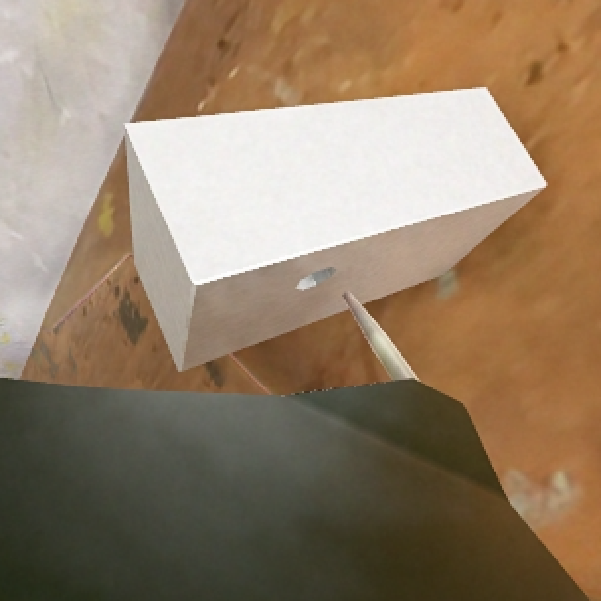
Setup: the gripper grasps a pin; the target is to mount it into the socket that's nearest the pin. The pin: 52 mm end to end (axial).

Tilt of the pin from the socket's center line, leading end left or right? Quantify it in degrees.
8° left

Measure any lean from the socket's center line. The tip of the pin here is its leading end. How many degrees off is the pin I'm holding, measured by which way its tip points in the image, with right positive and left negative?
-8°

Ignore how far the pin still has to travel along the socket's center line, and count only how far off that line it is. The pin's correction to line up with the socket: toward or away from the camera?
Toward

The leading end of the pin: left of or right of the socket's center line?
right

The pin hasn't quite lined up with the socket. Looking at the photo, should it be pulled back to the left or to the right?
It should be pulled back to the left.

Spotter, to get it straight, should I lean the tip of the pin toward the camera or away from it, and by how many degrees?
Toward the camera, 8°

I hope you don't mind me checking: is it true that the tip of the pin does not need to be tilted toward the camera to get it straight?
No
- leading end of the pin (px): (344, 291)
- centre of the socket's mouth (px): (316, 278)
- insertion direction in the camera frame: [-0.45, -0.87, 0.20]
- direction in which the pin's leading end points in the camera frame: [-0.56, -0.77, 0.31]
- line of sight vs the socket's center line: 73°
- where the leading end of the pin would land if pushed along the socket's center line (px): (336, 275)
